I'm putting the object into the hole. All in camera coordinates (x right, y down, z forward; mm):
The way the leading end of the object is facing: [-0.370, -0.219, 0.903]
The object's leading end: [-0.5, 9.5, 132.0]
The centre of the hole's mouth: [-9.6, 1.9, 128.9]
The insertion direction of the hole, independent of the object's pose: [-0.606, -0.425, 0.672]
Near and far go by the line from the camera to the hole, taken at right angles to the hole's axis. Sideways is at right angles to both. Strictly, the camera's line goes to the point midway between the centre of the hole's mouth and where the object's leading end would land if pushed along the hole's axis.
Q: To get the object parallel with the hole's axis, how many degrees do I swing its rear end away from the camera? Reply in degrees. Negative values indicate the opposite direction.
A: 22

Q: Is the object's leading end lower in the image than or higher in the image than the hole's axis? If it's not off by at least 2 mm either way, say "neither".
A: neither

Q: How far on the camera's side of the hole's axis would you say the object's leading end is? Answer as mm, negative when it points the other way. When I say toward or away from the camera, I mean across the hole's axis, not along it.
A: -10.3
